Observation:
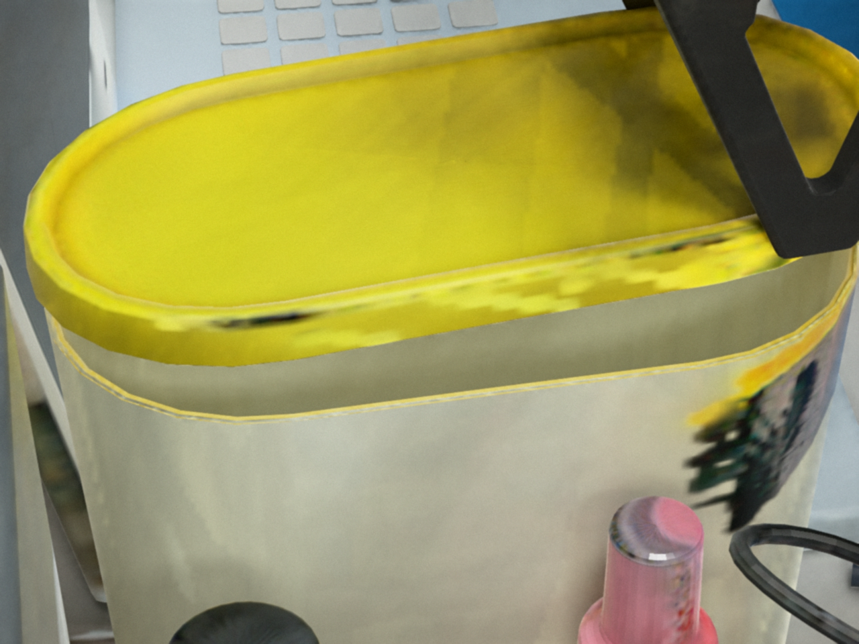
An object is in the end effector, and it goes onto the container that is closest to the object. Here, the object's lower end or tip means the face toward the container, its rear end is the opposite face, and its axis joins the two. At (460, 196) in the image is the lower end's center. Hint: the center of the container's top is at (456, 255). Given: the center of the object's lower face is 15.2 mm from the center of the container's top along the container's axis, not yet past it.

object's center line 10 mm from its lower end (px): (456, 151)
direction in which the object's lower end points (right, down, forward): [0.08, 0.81, 0.59]
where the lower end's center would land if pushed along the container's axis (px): (460, 258)
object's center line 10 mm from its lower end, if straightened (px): (460, 153)
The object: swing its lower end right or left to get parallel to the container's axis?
left
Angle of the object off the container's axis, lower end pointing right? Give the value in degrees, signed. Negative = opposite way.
4
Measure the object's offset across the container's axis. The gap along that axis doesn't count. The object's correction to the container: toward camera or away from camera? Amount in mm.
Away from camera, 0.9 mm.
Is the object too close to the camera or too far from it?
Too close
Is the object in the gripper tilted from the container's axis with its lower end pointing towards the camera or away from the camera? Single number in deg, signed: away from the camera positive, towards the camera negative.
-4
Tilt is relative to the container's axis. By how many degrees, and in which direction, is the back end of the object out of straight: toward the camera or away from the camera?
4°, away from the camera
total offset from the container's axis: 1.3 mm
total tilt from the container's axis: 6°
